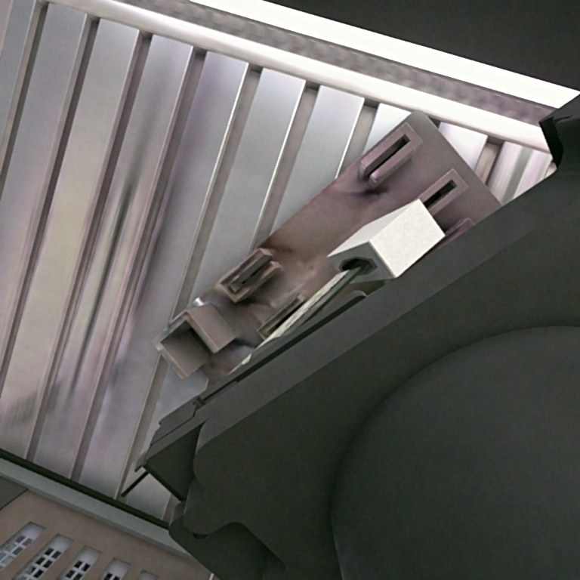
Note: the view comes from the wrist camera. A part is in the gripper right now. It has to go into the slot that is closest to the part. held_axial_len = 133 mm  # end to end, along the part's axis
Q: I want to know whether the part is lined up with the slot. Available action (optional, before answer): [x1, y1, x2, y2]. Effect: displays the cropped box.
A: [240, 240, 400, 400]
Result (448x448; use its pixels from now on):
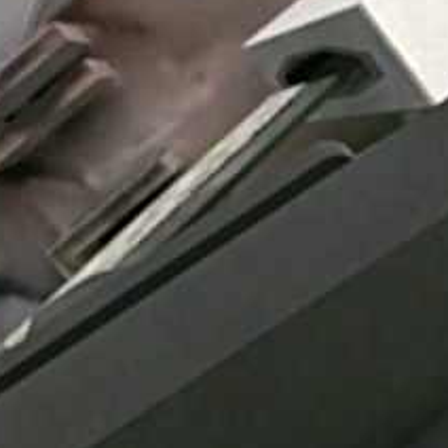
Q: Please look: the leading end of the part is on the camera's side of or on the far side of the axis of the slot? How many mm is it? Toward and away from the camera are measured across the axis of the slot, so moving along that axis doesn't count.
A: camera's side, 1.5 mm
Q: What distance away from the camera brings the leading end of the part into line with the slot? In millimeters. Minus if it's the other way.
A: 1.5
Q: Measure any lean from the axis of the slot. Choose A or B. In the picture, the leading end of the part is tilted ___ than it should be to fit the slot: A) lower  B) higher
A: B
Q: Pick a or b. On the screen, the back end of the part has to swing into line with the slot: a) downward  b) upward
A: b
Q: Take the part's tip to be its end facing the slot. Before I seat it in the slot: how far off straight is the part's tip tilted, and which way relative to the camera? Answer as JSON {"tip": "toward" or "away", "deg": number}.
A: {"tip": "away", "deg": 6}
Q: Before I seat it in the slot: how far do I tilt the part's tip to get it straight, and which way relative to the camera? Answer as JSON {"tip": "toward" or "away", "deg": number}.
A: {"tip": "toward", "deg": 6}
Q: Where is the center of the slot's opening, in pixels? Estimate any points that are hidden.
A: (322, 74)
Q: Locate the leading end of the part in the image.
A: (305, 88)
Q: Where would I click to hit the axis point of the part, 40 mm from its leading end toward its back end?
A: (149, 234)
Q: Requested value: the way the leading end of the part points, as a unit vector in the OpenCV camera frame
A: [0.71, -0.64, 0.29]
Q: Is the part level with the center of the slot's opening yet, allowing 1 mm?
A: no
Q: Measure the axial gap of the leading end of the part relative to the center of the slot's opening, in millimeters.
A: 4.8 mm
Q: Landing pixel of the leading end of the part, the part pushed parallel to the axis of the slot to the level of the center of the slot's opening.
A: (324, 72)
